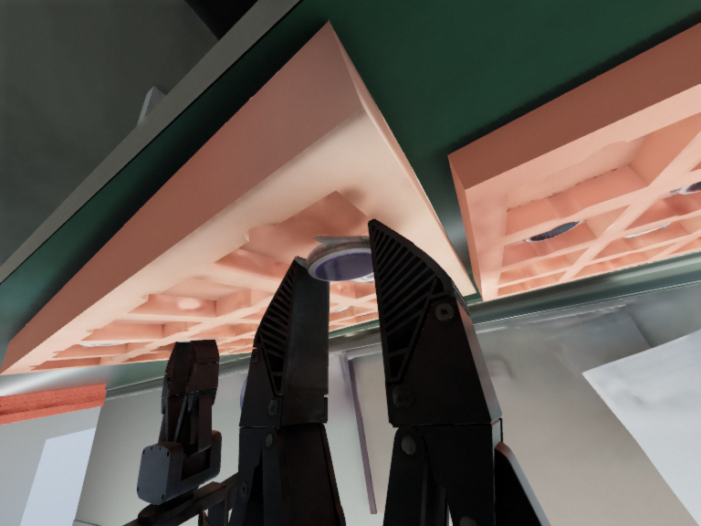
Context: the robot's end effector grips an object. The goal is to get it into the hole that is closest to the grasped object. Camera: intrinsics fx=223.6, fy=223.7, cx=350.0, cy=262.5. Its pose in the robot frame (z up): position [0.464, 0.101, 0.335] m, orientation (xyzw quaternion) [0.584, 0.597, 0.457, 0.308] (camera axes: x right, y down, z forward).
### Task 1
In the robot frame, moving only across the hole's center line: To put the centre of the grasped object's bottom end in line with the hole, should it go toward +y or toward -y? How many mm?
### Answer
19 mm -y

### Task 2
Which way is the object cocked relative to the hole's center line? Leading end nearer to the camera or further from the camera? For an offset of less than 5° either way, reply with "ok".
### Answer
ok

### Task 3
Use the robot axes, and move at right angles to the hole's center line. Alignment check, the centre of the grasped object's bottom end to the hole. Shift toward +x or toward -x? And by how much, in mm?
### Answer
5 mm +x

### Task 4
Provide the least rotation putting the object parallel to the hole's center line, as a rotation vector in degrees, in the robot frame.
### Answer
[0, 0, 0]

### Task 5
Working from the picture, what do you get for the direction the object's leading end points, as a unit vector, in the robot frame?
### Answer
[-0.01, 0.00, -1.00]

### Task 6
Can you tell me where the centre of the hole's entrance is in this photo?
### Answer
(308, 254)

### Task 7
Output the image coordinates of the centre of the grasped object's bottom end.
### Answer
(346, 251)

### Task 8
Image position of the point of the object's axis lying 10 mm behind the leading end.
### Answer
(349, 268)

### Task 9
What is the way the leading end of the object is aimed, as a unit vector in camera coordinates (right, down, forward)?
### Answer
[-0.17, -0.91, 0.39]

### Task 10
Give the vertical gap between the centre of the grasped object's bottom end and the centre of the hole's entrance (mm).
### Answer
3

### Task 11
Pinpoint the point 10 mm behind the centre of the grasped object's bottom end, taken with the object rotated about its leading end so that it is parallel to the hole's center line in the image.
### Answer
(349, 268)

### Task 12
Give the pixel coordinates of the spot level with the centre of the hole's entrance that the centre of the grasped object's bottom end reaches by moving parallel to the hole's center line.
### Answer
(345, 246)

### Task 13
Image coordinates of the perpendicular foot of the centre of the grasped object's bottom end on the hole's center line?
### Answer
(309, 258)
